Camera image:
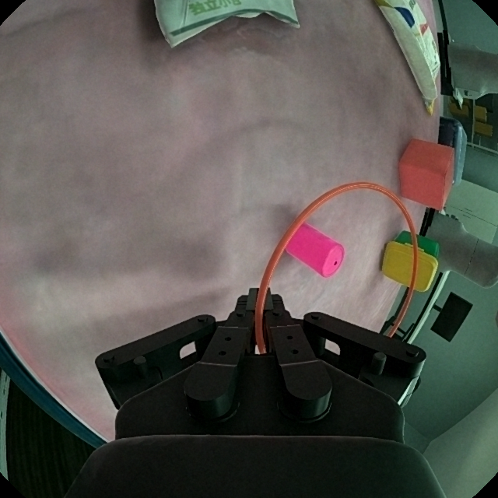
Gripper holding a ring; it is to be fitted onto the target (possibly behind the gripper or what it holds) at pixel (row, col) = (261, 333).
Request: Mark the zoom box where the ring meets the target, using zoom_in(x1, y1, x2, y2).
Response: zoom_in(188, 150, 498, 460)
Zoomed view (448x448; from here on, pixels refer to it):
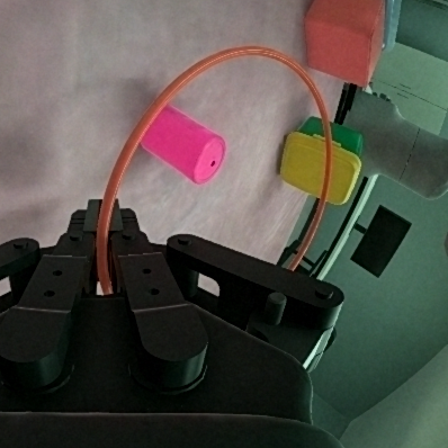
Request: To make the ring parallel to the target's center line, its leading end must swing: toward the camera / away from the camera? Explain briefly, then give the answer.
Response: Leading end at (244, 211)
10 mm back along its center line: (259, 219)
If it were straight, that would be at (261, 222)
The difference has a component of 1.9 px toward the camera
At about 0.61 px/mm, that's 1.9 / 0.61 = 3.1 mm
Its back end leans asin(3.1 / 10) = 18° that way, so its leading end points away from the camera
Answer: Toward
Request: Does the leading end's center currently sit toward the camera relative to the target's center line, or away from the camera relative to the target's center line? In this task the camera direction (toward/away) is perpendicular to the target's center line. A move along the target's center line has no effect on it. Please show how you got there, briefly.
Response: Leading end at (244, 211), target at (210, 161)
Gap along the axis ≈ 32.5 mm
Pushed straight on, it lands at (193, 178)
Its miss has a component of 5.5 px toward the camera
Scale that way ≈ 0.94 px/mm
Offset = 5.5 / 0.94 = 5.9 mm
Answer: Toward
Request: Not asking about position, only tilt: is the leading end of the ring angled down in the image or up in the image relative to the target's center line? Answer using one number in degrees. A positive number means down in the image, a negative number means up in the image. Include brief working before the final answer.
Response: Leading end at (244, 211)
10 mm back along its center line: (259, 219)
If it were straight, that would be at (261, 222)
The difference has a component of 2.1 px up in the image
At about 2.3 px/mm, that's 2.1 / 2.3 = 0.9 mm
Its back end leans asin(0.9 / 10) = 5° that way, so its leading end points down in the image
Answer: 5
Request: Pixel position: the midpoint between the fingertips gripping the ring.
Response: (104, 224)
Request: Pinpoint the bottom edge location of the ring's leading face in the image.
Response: (164, 340)
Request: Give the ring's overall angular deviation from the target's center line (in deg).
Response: 19°
